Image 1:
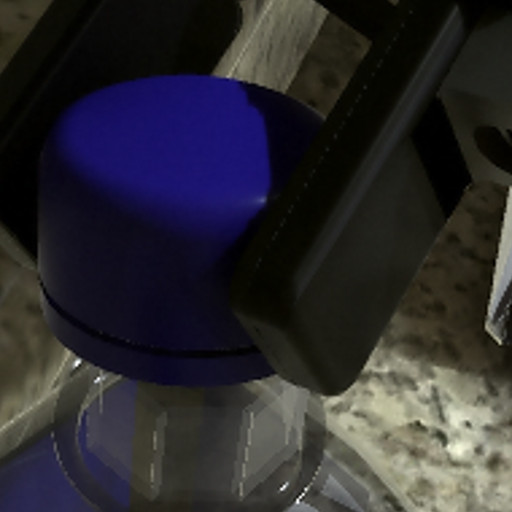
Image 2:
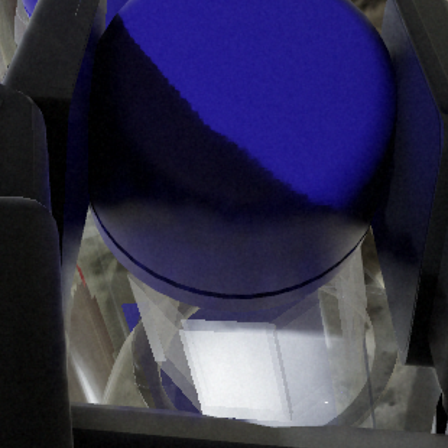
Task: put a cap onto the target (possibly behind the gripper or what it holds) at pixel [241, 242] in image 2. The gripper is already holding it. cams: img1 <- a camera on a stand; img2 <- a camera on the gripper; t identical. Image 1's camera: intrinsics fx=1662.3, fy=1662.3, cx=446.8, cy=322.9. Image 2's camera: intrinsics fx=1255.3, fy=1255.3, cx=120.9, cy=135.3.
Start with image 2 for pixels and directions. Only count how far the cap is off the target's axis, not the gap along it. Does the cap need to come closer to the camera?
Yes.
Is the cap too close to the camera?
No.
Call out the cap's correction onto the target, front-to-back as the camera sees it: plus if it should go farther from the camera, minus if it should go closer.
-3 mm
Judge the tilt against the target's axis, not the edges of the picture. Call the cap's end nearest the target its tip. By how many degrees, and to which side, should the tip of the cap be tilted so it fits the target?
10° to the right
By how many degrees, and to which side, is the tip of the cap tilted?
10° to the left
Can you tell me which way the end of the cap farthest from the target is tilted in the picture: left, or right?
Right
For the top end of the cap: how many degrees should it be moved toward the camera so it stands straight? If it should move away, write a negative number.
-16°
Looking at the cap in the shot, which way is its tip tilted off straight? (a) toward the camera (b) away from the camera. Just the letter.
b
